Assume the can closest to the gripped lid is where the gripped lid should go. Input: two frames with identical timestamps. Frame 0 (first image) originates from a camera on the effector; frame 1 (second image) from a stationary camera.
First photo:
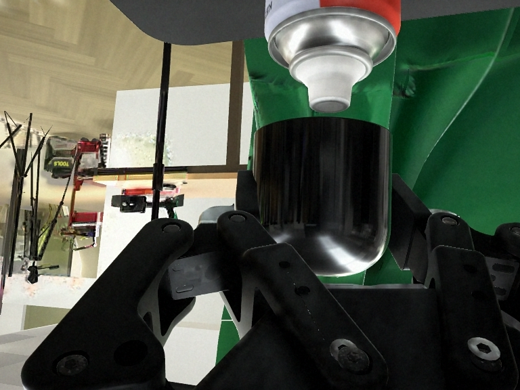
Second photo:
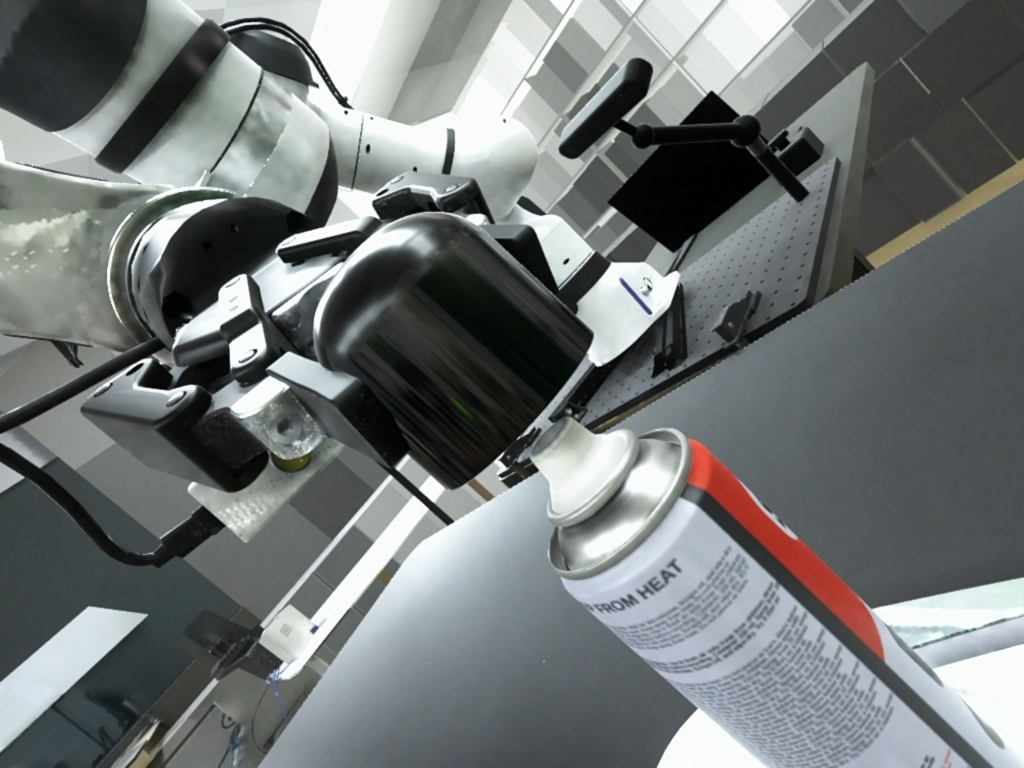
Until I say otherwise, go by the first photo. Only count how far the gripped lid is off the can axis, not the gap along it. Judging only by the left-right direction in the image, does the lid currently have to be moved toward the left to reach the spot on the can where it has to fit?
No

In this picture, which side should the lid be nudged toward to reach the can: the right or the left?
It should be nudged toward the right.

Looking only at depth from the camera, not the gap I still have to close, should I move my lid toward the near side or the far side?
Toward the near side.

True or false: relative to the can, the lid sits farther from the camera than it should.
True

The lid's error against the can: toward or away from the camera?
Away
